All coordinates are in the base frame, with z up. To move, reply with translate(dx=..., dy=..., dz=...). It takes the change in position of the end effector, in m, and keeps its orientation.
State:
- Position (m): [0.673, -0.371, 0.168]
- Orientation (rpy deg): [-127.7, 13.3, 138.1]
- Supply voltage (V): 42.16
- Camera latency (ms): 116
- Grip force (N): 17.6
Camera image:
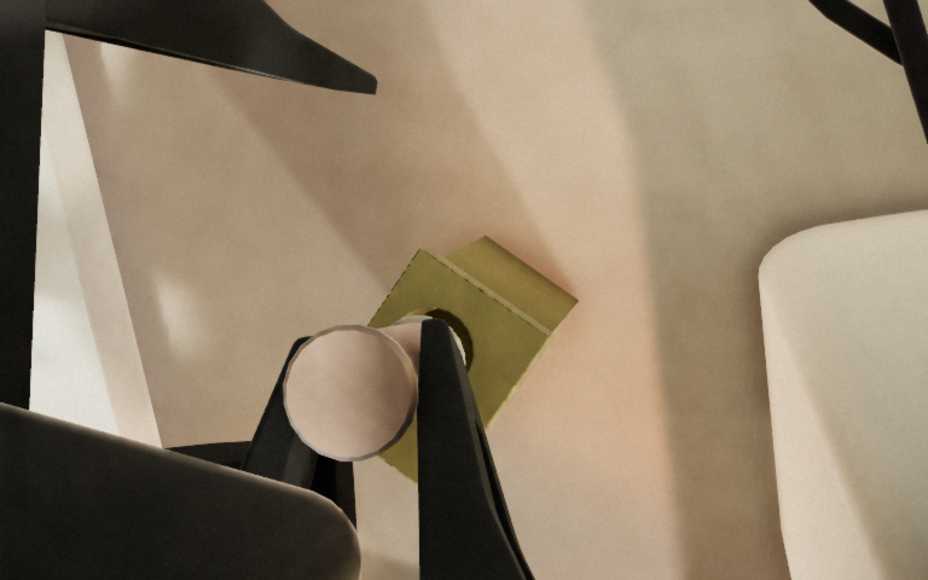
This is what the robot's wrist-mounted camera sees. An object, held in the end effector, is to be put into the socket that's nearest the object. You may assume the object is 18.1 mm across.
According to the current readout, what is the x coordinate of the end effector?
0.673 m
